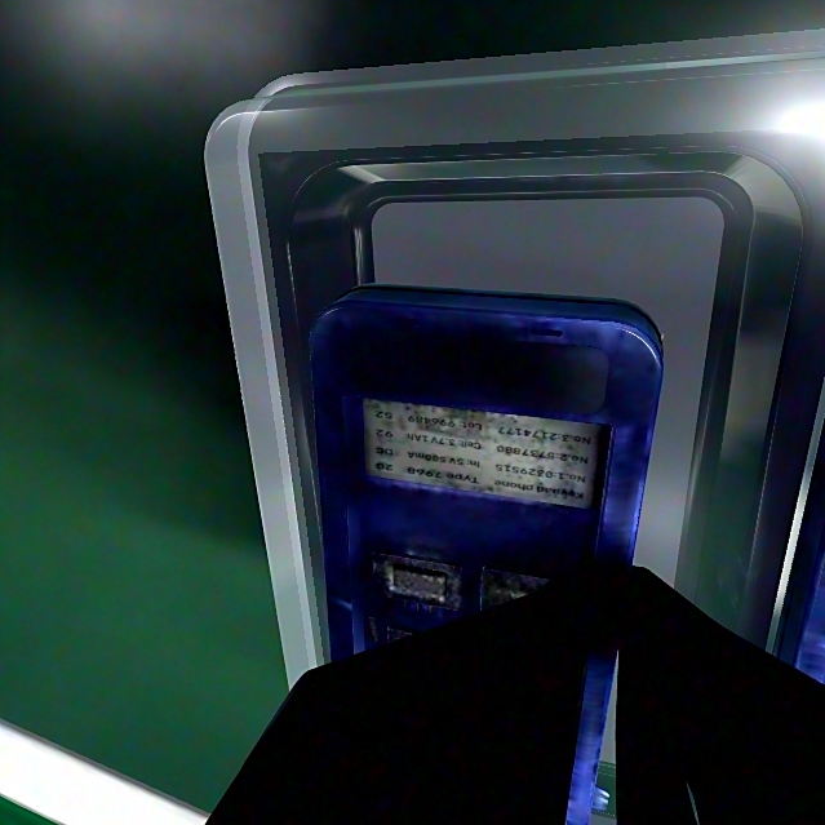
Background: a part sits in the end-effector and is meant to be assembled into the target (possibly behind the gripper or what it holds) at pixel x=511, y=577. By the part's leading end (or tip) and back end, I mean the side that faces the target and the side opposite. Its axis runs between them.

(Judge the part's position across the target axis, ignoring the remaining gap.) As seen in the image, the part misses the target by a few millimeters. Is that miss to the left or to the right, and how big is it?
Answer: To the left, 4.0 mm
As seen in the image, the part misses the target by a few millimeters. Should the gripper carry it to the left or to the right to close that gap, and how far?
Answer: To the right, 4.0 mm
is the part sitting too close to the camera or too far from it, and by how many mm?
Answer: too far from the camera, 6.1 mm
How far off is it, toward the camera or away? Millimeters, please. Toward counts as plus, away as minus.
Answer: -6.1 mm
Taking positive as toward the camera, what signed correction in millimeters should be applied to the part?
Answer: +6.1 mm
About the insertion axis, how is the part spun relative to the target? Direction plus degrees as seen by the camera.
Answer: CW 3°
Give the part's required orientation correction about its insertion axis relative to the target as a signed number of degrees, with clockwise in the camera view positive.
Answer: -3°
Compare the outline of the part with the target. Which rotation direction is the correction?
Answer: Counterclockwise
